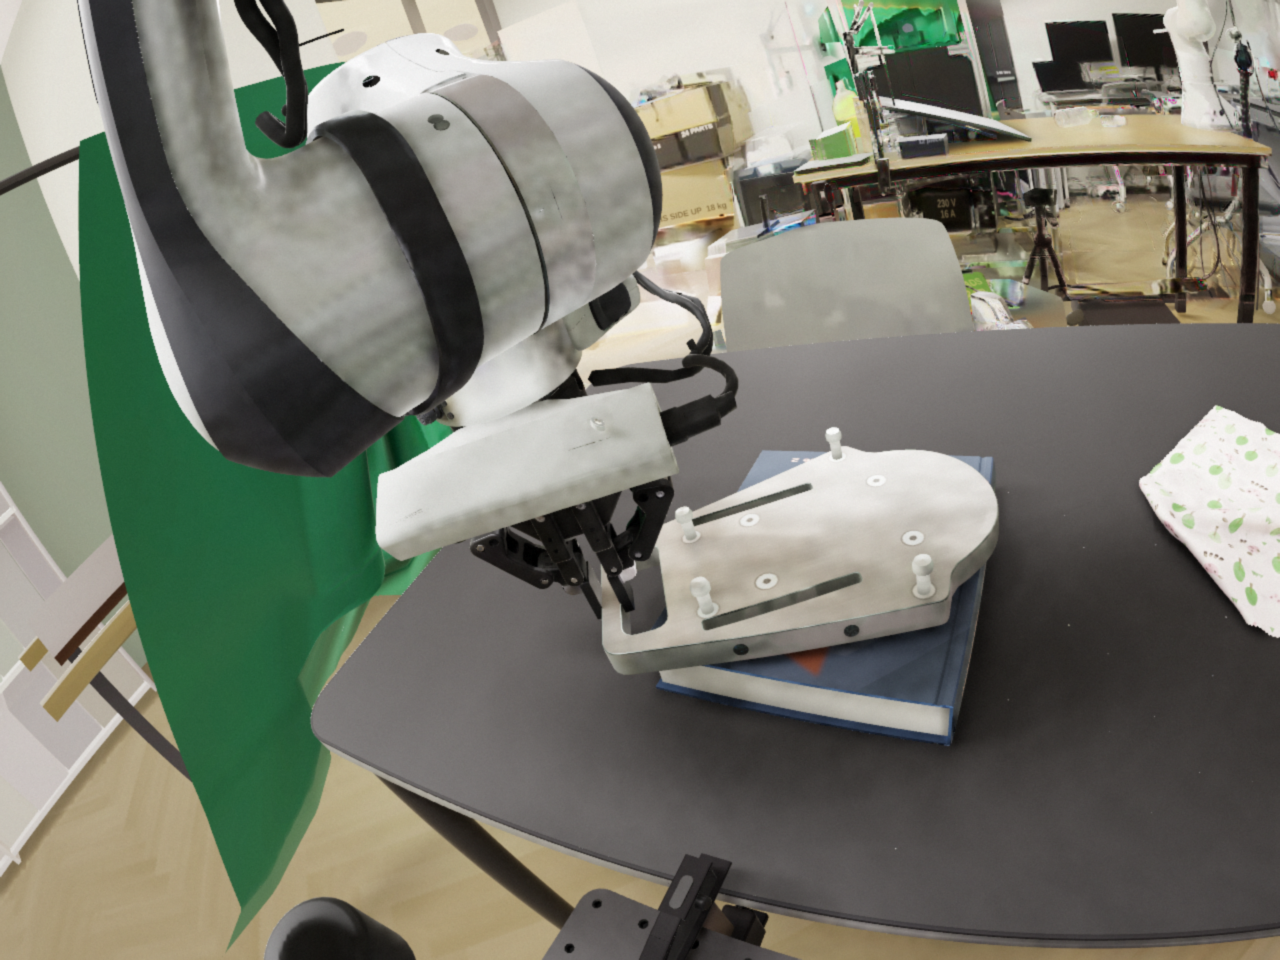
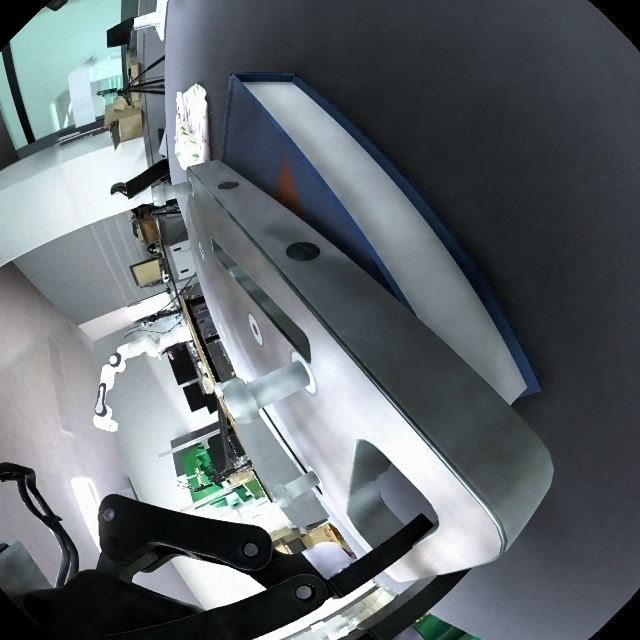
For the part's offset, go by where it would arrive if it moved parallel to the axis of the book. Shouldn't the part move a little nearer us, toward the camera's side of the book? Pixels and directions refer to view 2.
No
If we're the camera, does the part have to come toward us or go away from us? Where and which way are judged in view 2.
away from us
